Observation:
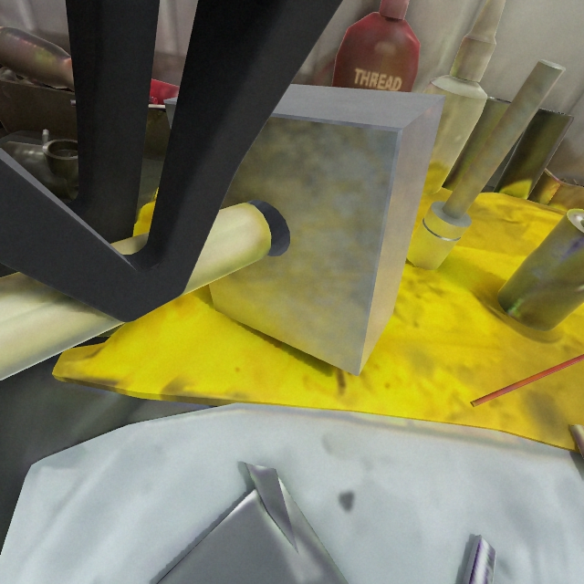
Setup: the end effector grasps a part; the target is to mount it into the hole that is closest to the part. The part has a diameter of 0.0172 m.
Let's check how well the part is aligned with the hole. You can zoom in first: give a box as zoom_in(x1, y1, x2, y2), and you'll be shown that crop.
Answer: zoom_in(190, 160, 310, 280)
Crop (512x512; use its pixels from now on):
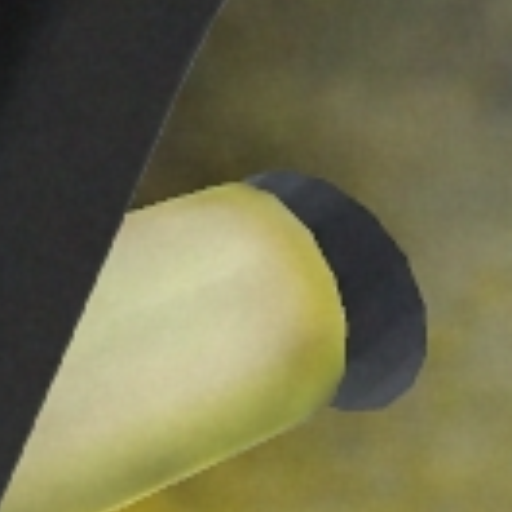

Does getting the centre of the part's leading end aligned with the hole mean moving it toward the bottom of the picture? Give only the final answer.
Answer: Yes

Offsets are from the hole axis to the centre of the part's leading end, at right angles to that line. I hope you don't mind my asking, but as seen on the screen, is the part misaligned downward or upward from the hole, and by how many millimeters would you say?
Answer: Upward, 1.7 mm

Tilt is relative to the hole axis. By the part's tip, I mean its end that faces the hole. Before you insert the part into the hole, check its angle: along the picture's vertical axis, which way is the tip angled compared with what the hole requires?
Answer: Down

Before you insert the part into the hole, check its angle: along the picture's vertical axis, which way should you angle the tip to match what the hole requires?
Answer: Up

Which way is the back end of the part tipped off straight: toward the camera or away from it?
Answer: The back end is tipped away from the camera.

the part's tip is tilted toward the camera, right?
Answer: yes

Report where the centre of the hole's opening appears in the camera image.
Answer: [316, 296]

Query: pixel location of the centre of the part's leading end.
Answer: [268, 302]

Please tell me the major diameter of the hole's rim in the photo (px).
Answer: 267

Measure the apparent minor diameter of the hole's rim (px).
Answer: 179

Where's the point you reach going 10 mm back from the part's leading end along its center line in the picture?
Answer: [155, 346]

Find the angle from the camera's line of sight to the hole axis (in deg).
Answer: 46.7

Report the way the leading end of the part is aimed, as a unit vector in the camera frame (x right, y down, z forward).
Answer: [0.68, -0.41, 0.61]

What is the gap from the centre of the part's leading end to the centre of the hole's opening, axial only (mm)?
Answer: 4.1

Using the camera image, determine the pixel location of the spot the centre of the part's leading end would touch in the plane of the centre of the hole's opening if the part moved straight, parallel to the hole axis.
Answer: [302, 277]

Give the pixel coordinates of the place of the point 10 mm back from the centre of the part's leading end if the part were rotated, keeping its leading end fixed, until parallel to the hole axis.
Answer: [177, 369]
